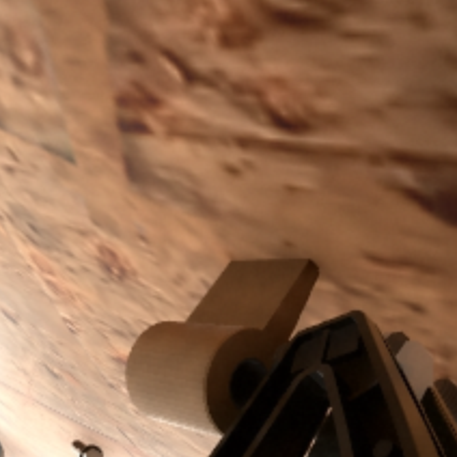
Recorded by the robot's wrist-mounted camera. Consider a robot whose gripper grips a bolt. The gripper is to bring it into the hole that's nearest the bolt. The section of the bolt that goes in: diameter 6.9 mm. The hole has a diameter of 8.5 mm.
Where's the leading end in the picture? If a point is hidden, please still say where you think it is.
(282, 361)
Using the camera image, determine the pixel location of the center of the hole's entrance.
(249, 385)
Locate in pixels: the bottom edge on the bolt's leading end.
(280, 381)
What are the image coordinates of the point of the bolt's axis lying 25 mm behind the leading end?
(413, 375)
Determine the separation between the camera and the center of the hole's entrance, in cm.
11.7 cm
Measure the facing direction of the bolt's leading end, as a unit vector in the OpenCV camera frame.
[-0.76, 0.11, 0.64]
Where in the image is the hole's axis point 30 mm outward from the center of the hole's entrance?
(404, 404)
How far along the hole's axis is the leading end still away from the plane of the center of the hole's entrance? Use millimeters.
0.3 mm
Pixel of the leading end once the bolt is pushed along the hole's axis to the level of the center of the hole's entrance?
(281, 361)
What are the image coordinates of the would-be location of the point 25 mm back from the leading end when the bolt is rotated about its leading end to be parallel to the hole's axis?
(406, 372)
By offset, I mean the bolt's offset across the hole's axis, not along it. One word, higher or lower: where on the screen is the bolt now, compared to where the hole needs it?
higher
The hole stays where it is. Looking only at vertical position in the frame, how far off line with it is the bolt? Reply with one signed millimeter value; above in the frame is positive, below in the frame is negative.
+4.6 mm
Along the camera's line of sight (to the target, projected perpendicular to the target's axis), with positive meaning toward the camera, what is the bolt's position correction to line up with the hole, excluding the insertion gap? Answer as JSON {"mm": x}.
{"mm": 6.8}
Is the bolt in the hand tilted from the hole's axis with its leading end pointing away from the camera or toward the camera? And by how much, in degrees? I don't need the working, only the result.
Toward, 5°
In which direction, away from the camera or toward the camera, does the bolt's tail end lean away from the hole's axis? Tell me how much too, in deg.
Away, 5°
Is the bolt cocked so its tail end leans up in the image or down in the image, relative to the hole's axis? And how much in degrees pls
Down, 1°
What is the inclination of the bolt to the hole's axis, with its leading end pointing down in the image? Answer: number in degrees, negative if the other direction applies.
-1
